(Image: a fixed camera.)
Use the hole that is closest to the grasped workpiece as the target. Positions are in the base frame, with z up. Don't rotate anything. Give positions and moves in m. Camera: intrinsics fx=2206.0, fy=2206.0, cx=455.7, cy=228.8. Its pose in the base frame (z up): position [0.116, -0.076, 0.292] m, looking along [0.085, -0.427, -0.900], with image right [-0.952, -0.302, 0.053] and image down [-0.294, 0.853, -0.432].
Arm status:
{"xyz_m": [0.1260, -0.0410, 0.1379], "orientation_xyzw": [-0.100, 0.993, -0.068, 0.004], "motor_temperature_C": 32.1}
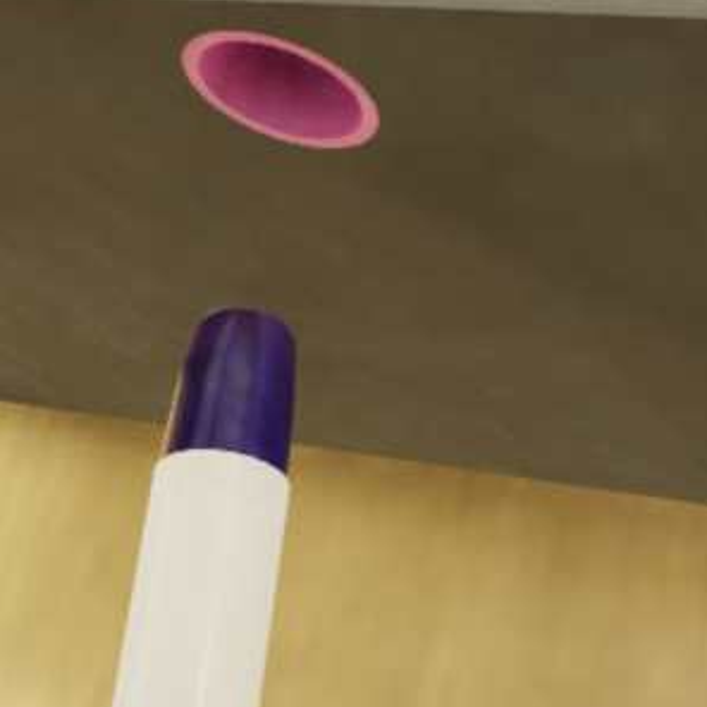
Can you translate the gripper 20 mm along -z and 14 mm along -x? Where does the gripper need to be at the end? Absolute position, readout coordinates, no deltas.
[0.1120, -0.0410, 0.1179]
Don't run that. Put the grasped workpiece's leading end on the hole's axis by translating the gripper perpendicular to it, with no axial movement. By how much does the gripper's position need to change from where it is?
[0.0038, 0.0000, 0.0033]
